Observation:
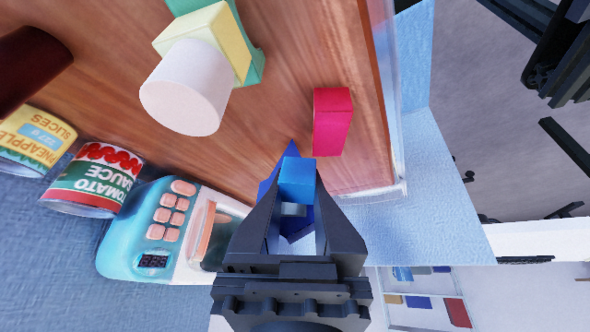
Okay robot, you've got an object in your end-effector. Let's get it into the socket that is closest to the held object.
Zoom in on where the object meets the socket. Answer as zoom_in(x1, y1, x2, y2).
zoom_in(230, 130, 340, 240)
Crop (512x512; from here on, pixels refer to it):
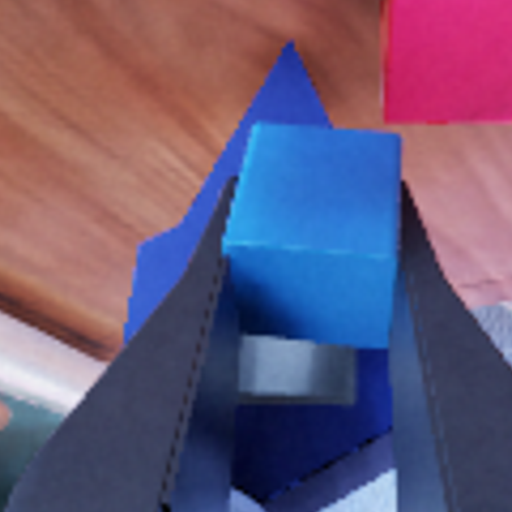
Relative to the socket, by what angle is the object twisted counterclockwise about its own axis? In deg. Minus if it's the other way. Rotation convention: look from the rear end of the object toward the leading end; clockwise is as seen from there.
-5
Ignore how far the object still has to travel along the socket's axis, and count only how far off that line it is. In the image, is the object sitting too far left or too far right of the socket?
Right
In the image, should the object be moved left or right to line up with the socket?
Left
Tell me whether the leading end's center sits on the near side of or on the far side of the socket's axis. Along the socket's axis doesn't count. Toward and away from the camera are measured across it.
Far side
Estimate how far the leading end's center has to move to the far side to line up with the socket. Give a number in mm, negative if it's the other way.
-2.2
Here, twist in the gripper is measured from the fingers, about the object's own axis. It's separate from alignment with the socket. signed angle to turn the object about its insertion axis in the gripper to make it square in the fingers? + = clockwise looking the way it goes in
-6°
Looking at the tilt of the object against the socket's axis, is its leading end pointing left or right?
Left
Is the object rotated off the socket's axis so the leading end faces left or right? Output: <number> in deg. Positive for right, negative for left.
-5
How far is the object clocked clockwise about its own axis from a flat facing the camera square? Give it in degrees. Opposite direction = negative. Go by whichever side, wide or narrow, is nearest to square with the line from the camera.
7
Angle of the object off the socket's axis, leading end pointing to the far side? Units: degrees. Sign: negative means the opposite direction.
-9
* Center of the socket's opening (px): (272, 320)
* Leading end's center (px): (320, 280)
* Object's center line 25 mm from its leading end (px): (318, 198)
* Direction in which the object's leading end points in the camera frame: [0.02, 0.68, 0.73]
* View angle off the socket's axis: 23°
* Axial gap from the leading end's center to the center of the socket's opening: 9.1 mm
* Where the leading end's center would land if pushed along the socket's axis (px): (322, 298)
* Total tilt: 11°
